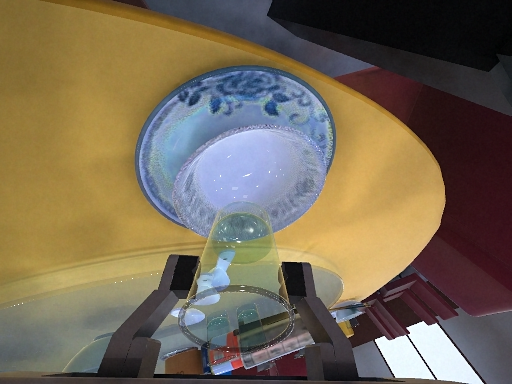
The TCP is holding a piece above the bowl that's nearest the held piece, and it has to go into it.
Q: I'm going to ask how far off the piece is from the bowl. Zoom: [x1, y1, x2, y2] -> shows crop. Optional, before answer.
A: [70, 94, 360, 384]
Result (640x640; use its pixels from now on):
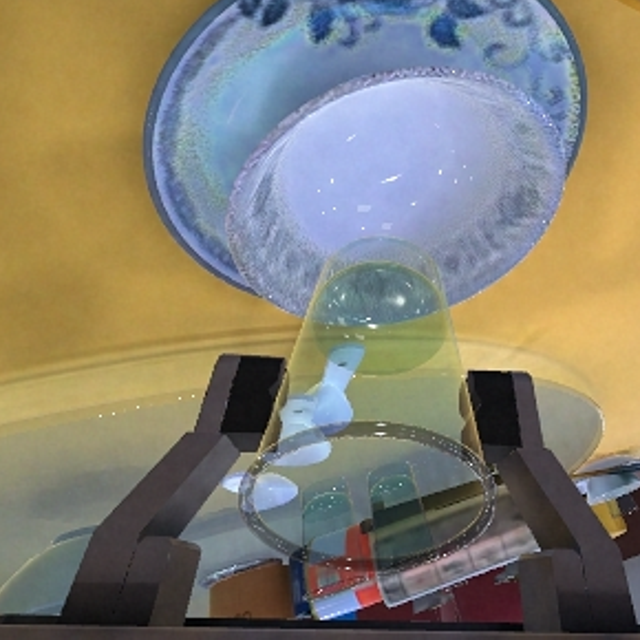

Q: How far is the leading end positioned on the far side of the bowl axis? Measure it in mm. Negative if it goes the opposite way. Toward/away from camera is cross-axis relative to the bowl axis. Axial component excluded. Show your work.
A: Leading end at (381, 282), bowl at (410, 229)
Gap along the axis ≈ 7.1 mm
Pushed straight in, it lands at (377, 266)
Its miss has a component of 24.9 px farther from the camera
Scale that way ≈ 1.84 px/mm
Offset = 24.9 / 1.84 = 13.5 mm
=> 13.5

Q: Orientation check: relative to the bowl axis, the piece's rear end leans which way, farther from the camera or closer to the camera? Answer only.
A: closer

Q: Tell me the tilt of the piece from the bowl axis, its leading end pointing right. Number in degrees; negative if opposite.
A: 10

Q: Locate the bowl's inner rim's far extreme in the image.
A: (431, 312)

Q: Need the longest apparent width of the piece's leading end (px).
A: 115

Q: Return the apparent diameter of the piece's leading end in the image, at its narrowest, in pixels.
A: 92

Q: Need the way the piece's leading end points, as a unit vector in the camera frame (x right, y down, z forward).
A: [-0.02, -0.49, 0.87]

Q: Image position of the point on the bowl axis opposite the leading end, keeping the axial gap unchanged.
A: (416, 245)

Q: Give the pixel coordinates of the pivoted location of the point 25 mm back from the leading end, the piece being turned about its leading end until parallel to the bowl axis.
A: (399, 346)
